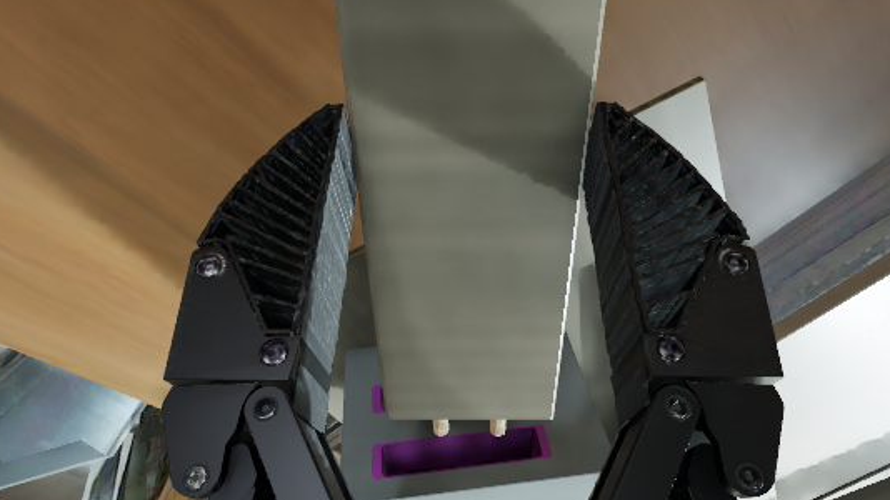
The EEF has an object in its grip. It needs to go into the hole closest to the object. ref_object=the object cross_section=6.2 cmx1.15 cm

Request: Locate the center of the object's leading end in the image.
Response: x=469, y=431
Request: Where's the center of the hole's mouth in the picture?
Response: x=461, y=450
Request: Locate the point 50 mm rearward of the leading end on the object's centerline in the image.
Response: x=469, y=330
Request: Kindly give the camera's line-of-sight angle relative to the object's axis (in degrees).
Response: 41 deg
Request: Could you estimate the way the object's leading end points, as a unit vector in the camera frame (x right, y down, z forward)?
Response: [0.01, 0.84, 0.55]
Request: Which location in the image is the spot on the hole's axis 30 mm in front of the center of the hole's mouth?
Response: x=460, y=405
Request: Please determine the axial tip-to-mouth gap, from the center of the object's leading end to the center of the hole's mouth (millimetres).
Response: 13.4 mm
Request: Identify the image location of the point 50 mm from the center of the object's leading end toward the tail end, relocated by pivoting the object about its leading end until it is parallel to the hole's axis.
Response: x=468, y=343
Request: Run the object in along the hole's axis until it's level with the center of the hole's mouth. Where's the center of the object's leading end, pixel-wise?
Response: x=469, y=450
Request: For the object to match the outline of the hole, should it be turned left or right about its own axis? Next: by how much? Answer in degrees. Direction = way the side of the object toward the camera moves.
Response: right, 8 deg
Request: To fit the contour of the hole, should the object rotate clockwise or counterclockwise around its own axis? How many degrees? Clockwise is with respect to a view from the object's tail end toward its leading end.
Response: counterclockwise, 8 deg
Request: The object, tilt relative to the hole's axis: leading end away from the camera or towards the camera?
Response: towards
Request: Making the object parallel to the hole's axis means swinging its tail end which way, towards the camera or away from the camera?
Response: towards
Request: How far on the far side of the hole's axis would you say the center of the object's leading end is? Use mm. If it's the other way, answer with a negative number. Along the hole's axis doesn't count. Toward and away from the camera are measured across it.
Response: 0.3
